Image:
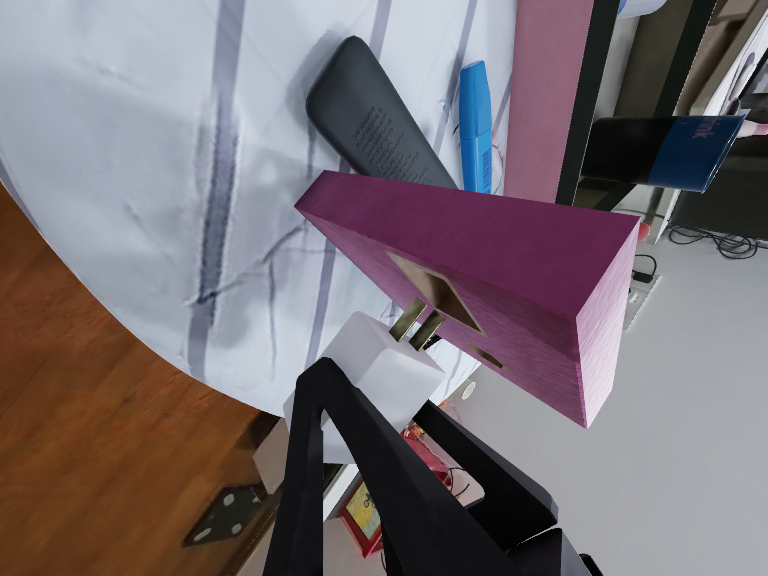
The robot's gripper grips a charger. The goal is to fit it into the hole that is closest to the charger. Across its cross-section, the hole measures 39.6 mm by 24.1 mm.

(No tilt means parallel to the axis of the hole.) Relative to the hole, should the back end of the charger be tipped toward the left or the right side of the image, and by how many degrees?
Toward the right side, 2 degrees
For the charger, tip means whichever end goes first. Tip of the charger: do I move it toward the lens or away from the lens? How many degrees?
Away from the lens, 12°
